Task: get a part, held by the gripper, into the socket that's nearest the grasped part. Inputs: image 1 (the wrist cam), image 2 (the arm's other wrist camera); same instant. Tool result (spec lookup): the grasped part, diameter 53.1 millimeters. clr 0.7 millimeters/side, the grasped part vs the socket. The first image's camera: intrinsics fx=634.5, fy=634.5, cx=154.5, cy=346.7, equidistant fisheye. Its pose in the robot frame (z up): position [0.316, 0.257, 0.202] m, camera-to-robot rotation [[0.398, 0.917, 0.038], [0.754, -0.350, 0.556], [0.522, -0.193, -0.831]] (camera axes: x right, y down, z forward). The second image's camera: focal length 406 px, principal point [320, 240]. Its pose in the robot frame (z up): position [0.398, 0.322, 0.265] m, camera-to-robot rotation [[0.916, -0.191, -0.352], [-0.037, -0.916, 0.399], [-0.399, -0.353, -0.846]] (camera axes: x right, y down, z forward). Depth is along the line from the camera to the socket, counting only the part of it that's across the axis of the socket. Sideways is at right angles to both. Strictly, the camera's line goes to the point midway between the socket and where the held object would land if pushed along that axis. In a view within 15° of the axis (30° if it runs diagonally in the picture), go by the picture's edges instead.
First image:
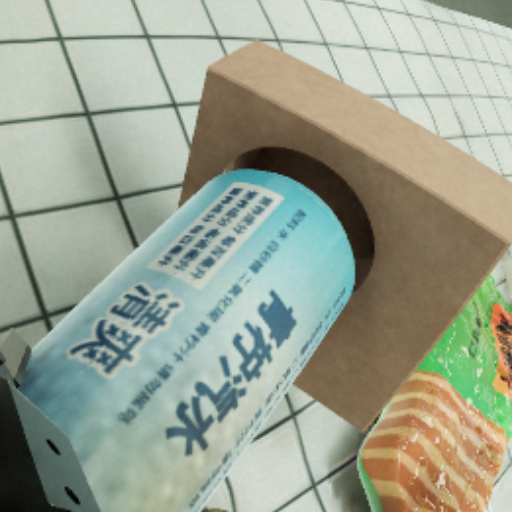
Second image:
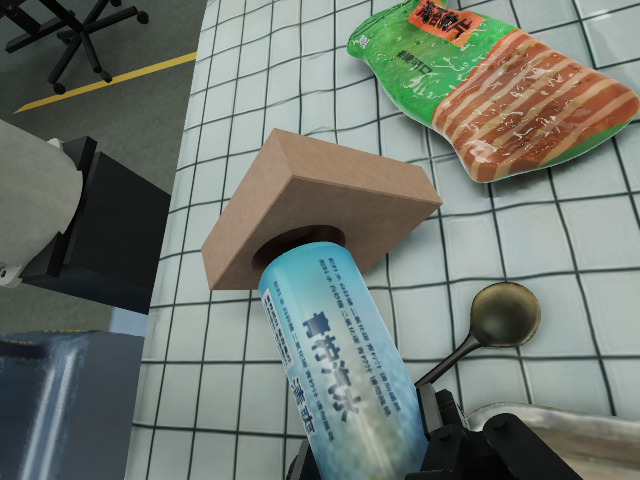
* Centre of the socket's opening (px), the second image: [299, 254]
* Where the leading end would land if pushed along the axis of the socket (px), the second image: [298, 254]
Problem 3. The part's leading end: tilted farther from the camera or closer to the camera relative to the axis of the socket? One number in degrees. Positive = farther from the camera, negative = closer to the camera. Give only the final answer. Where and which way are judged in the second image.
-1
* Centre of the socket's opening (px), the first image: [291, 228]
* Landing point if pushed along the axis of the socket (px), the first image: [291, 227]
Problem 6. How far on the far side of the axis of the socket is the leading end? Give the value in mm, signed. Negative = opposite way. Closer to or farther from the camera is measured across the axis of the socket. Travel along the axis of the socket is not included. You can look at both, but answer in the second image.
-0.3
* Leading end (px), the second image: [302, 266]
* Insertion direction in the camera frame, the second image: [-0.31, -0.82, 0.49]
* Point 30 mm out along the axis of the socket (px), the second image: [316, 302]
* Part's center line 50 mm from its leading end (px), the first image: [184, 351]
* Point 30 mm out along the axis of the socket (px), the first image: [240, 283]
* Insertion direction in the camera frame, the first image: [0.60, -0.61, 0.52]
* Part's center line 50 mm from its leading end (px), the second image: [337, 352]
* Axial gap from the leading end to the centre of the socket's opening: 7.9 mm
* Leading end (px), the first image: [279, 240]
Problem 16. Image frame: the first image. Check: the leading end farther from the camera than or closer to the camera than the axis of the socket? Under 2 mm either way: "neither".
neither
